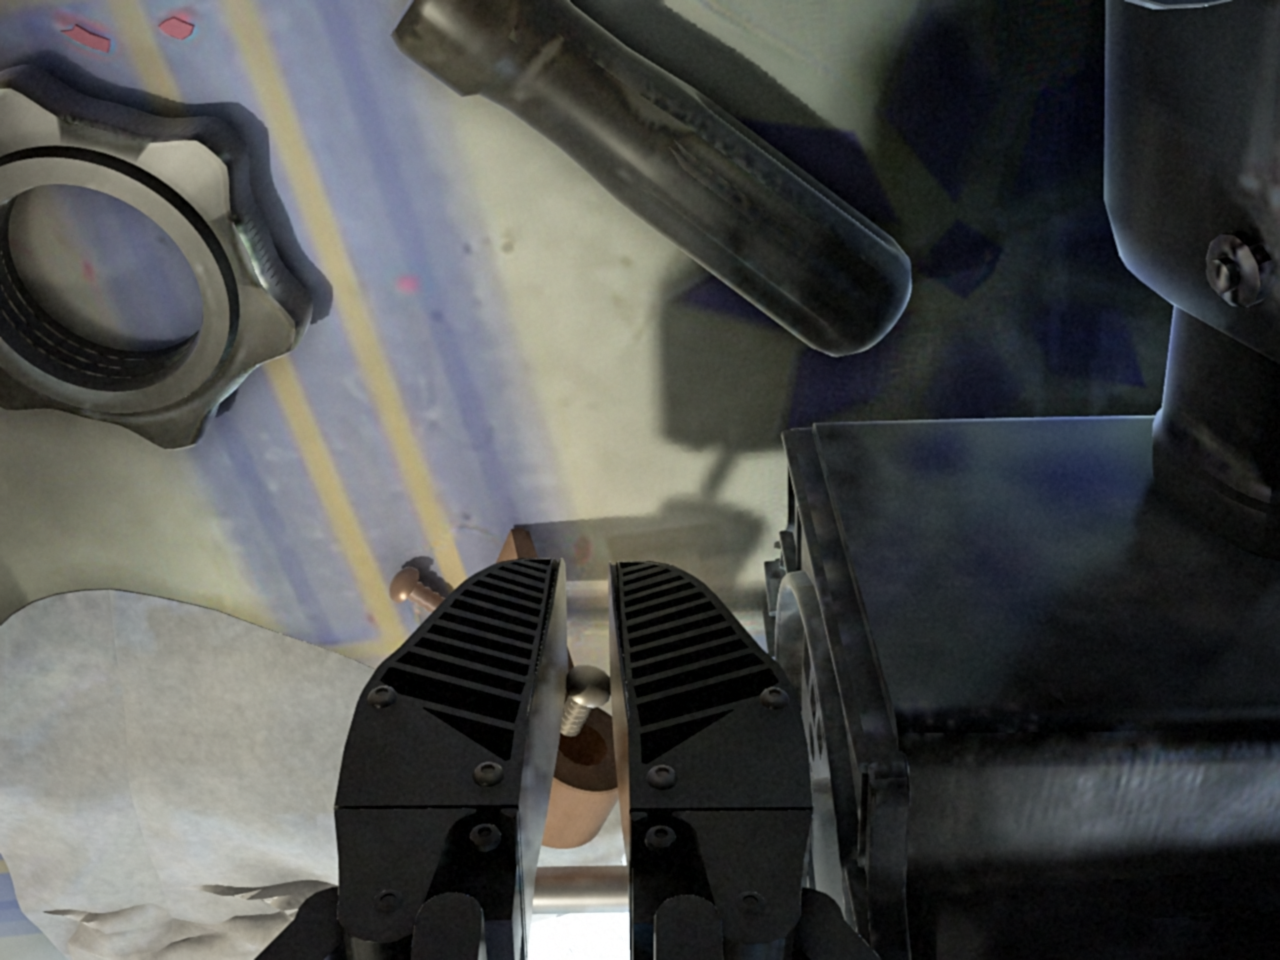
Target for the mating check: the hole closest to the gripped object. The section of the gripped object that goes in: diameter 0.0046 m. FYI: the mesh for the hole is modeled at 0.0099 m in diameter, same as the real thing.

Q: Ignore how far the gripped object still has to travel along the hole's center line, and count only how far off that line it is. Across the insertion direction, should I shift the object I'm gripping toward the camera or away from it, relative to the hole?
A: I should shift it away from the camera.
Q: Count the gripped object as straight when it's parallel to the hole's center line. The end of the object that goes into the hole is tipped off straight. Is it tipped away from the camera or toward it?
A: away
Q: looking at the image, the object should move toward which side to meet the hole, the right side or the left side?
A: the right side
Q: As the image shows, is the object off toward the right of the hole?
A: No
